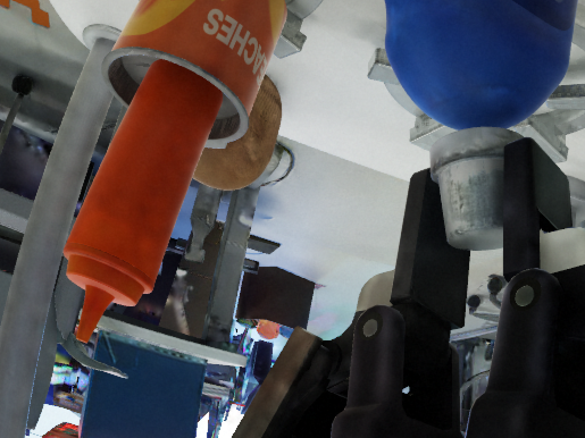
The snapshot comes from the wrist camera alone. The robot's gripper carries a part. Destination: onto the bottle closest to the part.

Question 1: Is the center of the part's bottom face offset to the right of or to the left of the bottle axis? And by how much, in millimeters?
Right, 5.0 mm
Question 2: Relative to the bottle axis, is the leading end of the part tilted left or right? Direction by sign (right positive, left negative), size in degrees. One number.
-8.7
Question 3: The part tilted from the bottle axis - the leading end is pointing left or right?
Left
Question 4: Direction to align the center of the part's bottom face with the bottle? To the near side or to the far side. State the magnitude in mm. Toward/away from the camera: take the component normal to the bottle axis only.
Near side, 2.9 mm
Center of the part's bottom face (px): x=479, y=149
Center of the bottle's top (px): x=462, y=118
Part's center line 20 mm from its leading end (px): x=485, y=223
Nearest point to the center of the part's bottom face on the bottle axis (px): x=459, y=142
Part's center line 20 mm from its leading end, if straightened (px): x=472, y=222
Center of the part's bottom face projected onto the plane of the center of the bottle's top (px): x=481, y=125
